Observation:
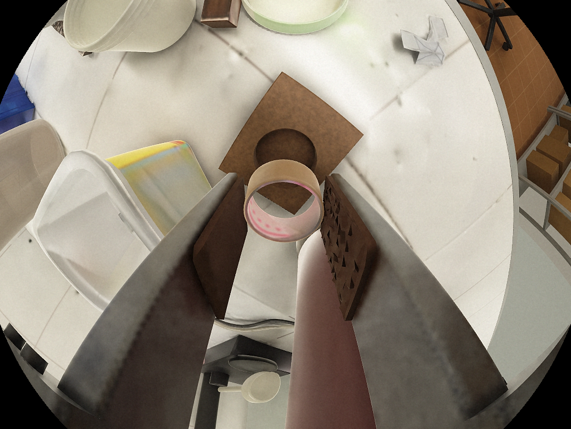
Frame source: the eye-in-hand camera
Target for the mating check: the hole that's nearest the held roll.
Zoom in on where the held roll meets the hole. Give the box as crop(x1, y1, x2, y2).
crop(150, 100, 330, 280)
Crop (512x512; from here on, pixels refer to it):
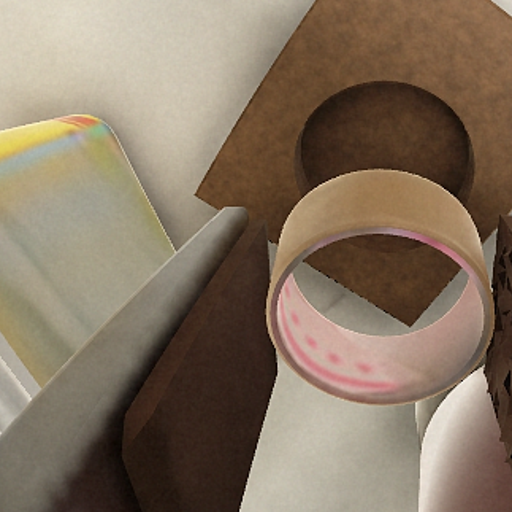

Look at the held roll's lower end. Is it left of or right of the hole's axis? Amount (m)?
0.000 m

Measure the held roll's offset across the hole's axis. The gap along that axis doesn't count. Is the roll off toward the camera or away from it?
away

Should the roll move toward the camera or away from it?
toward

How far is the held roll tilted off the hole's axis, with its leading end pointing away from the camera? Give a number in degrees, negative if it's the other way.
-4.0
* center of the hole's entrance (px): (383,171)
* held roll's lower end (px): (379,264)
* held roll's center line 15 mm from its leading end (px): (378,321)
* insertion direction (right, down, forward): [0.01, -0.54, 0.84]
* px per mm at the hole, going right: 4.9
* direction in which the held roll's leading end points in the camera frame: [0.00, -0.60, 0.80]
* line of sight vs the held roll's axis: 30.9 deg
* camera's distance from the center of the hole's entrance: 12.3 cm
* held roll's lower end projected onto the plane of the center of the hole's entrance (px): (382,191)
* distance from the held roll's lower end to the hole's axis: 0.004 m
